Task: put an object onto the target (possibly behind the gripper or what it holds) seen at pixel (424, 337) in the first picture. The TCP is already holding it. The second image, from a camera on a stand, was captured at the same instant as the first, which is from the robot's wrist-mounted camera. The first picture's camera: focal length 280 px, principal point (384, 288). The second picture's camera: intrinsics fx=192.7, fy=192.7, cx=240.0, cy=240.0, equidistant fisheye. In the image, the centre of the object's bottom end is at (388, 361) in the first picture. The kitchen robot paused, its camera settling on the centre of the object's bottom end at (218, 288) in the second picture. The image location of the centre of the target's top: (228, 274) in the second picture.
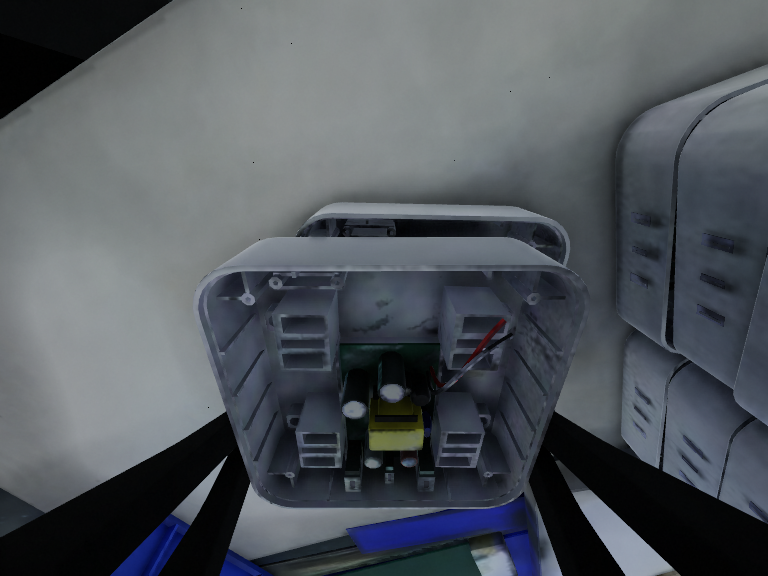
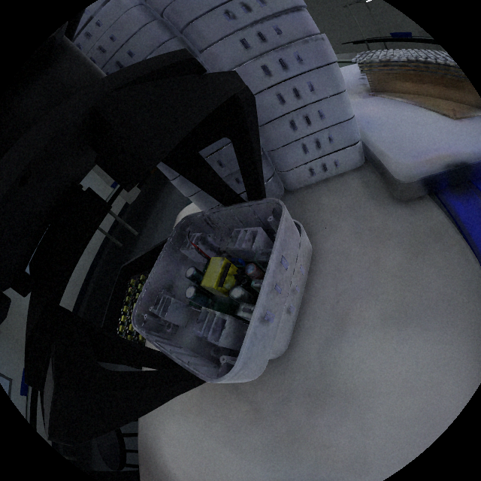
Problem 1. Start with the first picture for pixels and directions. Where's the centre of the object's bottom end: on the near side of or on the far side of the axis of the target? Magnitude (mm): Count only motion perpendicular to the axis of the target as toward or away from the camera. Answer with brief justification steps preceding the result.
The first picture: leading end at (388, 361), target at (424, 337)
The second picture: leading end at (218, 288), target at (228, 274)
Let g be the gap along the axis, d the offset away from the first picture's camera, and s the offset to the right in the first picture
s ≈ -14.4 mm
In the first picture it looks 5.8 mm out along the axis: 0.59 g + 0.8 d + 0.09 s = 5.8
In the second picture it looks -0.1 mm out along the axis: 0.72 g - 0.59 d + 0.37 s = -0.1
Solving: g = 9.1 mm, d = 2.2 mm
Answer: 2.2 mm to the far side

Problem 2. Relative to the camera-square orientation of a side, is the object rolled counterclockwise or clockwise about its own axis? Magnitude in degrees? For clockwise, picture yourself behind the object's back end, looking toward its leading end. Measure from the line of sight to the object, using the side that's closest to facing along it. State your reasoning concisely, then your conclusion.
Across its leading end, its midline runs from (261, 362) to (515, 361)
Square to the camera, that would run from (262, 364) to (516, 358)
So it's rolled about 2° clockwise
Answer: 2° clockwise

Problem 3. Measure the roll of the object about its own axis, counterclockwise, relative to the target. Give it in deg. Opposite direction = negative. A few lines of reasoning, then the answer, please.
Across its leading end, its midline runs from (261, 362) to (515, 361)
Matched to the target, that would run from (261, 359) to (514, 363)
So it's rolled about 1° counterclockwise
Answer: 1

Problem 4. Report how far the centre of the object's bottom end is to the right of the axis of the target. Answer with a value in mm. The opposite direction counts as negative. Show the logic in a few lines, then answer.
Leading end at (388, 361), target at (424, 337)
Gap along the axis ≈ 9.0 mm
Pushed straight on, it lands at (388, 346)
Its miss has a component of 36.7 px left
Scale that way ≈ 2.55 px/mm
Offset = 36.7 / 2.55 = 14.4 mm
Answer: -14.4
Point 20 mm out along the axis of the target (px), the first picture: (432, 374)
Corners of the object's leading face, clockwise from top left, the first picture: (231, 236), (547, 236), (494, 445), (282, 446)
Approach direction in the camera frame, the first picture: [-0.01, -0.43, 0.90]
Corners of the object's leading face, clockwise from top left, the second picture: (199, 233), (303, 223), (258, 390), (154, 332)
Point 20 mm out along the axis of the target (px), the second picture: (210, 260)
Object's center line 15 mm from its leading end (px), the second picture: (202, 278)
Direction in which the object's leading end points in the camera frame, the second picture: [0.53, 0.56, 0.64]
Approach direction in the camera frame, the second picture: [0.52, 0.57, 0.64]
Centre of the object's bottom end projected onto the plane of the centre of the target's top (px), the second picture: (226, 293)
